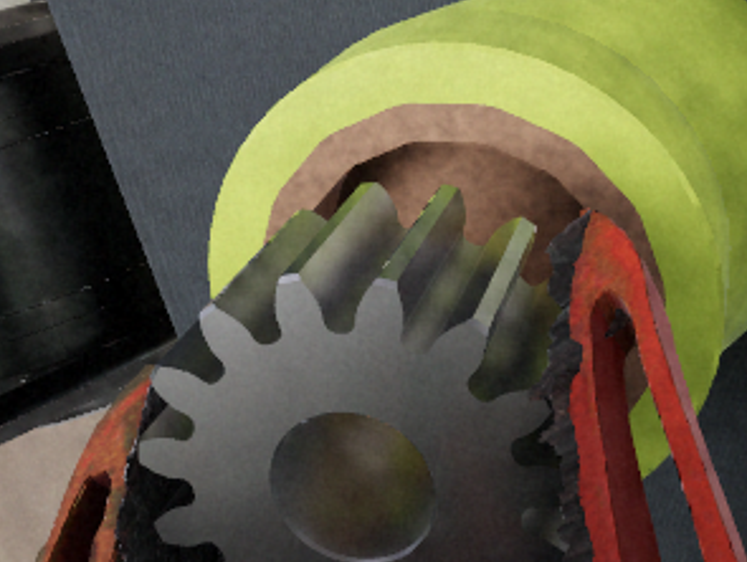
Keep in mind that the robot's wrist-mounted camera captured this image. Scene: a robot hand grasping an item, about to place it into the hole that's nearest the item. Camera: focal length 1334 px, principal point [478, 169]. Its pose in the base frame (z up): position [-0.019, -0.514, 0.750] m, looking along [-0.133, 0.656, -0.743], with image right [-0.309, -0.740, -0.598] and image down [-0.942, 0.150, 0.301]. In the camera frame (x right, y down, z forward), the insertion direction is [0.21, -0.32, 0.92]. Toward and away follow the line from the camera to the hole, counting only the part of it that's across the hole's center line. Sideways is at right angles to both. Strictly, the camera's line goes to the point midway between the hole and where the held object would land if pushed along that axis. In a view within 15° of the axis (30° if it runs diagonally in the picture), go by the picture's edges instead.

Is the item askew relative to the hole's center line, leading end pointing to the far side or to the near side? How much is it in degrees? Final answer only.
0°

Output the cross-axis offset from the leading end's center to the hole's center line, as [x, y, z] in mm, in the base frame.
[-3.5, 3.4, 1.1]

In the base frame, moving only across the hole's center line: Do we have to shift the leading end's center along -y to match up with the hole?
No

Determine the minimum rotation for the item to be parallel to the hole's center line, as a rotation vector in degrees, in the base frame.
[0, 0, 0]

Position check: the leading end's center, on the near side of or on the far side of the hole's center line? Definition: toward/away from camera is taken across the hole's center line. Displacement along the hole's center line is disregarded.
Near side

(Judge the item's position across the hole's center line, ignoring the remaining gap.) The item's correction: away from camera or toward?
Away from the camera.
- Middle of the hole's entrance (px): [455, 302]
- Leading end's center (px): [420, 363]
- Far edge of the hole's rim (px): [385, 428]
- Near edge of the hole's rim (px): [532, 162]
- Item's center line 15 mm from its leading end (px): [383, 433]
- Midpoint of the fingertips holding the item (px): [388, 361]
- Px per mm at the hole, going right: 7.8
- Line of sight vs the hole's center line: 28°
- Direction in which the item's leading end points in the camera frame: [0.20, -0.32, 0.93]
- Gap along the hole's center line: 26.1 mm
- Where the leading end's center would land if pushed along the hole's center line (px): [472, 270]
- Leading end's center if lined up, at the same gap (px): [401, 399]
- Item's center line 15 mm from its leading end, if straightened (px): [381, 433]
